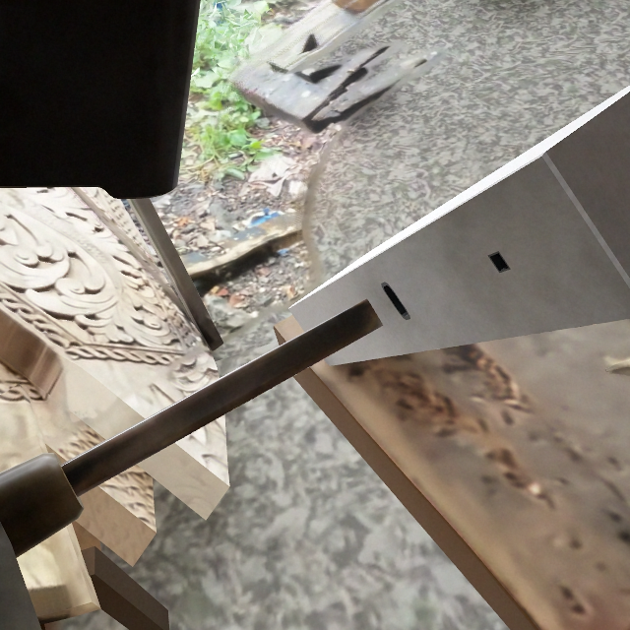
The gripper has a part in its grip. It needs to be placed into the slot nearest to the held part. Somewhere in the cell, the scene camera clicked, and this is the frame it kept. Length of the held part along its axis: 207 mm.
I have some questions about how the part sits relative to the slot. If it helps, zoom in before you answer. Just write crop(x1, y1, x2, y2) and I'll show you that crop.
crop(260, 240, 430, 410)
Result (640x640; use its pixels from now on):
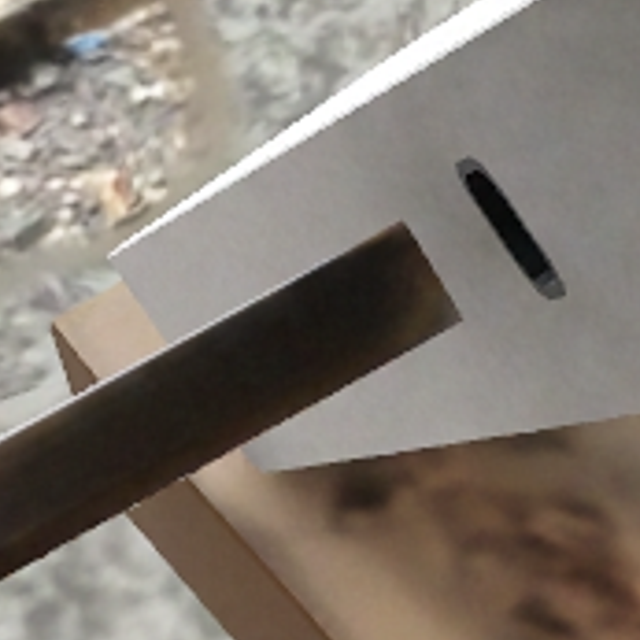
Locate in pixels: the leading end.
[432, 270]
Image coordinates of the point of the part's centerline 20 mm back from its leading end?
[212, 392]
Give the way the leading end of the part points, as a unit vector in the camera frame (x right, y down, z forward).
[0.83, -0.44, 0.35]
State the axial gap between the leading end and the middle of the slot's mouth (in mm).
7.5 mm
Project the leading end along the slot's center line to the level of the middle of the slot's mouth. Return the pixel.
[507, 215]
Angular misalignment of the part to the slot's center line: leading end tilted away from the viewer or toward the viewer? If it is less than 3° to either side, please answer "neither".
Away
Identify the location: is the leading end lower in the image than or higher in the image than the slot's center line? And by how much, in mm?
Higher, 1.0 mm
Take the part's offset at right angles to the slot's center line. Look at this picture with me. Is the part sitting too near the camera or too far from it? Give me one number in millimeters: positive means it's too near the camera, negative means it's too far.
+1.2 mm
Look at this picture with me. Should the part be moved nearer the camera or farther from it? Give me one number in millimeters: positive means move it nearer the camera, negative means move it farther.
-1.2 mm
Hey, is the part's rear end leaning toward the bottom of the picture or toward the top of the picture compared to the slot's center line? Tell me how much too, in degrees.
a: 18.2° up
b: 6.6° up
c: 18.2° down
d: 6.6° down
b
